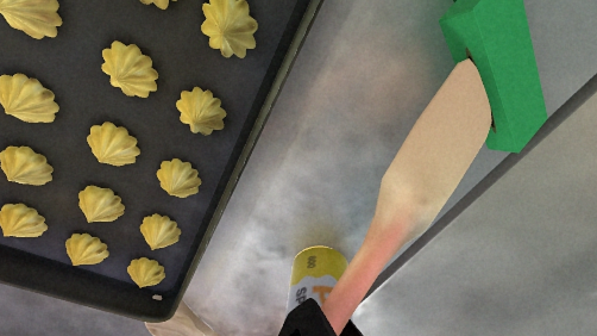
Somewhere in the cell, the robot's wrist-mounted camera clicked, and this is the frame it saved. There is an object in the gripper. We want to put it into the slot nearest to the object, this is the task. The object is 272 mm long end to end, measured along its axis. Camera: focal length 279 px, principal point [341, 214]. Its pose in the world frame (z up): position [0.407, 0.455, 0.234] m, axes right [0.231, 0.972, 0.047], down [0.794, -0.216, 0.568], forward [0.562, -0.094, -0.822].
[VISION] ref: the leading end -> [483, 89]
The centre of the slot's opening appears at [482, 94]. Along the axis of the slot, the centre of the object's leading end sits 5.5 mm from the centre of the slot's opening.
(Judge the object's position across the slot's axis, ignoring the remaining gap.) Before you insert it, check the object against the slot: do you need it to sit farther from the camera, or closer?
Farther

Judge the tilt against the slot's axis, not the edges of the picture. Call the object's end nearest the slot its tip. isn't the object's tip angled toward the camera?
no

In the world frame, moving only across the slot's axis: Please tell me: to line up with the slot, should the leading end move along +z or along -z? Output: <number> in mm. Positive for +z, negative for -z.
-7.0

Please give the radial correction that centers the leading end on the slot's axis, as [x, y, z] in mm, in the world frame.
[8.1, -0.4, -7.0]

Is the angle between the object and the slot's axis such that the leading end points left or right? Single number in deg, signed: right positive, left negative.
-7

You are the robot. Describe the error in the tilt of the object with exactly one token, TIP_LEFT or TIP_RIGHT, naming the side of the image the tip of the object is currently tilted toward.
TIP_LEFT

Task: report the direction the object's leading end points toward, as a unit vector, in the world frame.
[-0.36, 0.70, -0.61]
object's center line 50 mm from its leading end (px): [439, 155]
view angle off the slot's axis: 51°
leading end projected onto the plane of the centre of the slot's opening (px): [489, 82]
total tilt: 10°
